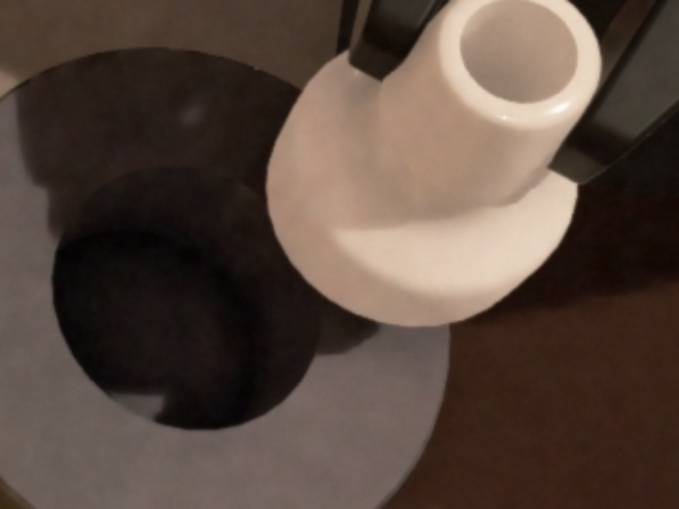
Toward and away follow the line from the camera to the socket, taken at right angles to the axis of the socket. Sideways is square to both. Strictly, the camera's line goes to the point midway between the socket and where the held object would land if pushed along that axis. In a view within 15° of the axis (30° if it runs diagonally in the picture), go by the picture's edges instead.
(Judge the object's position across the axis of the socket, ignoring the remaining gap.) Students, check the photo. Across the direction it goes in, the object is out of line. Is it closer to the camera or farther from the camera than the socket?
Farther
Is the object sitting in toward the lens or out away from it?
out
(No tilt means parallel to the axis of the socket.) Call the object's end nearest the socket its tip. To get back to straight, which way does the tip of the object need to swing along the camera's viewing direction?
Toward the camera
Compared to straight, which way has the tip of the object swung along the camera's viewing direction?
Away from the camera
